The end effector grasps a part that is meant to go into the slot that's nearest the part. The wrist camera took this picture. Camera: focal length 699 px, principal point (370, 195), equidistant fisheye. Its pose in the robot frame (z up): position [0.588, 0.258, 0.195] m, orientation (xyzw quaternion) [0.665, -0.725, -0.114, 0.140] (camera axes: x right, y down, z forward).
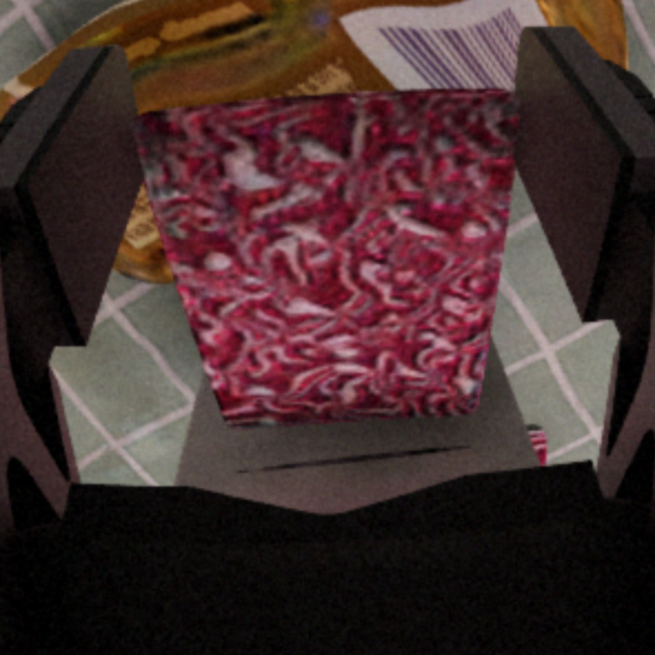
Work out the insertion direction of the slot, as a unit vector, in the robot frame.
[-1.00, -0.03, 0.00]

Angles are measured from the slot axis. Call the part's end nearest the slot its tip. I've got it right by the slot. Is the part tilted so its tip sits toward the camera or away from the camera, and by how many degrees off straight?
Tip away from the camera, 20.7°

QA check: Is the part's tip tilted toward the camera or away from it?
The tip is tilted 20.7° away from the camera.

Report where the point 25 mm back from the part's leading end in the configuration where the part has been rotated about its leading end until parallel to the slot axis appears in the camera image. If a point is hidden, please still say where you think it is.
(337, 330)

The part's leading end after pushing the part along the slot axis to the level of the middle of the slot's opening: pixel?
(357, 458)

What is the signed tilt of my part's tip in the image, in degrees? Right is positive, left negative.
-1.7°

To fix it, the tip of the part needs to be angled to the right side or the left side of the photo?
It needs to be angled to the right side.

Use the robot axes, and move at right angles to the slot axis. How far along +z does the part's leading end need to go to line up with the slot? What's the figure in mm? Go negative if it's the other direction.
0.0

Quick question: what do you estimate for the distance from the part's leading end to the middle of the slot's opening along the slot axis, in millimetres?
11.3

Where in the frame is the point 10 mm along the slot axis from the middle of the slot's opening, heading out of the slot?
(351, 427)

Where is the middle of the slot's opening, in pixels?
(356, 458)

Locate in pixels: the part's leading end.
(352, 422)

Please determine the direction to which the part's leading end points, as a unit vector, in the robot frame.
[-0.94, 0.03, -0.35]

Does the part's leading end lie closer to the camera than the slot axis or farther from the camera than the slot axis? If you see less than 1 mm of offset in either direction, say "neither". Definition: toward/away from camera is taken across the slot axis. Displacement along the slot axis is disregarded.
neither

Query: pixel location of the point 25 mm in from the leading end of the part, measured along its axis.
(345, 359)

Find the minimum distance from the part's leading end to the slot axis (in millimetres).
0.2
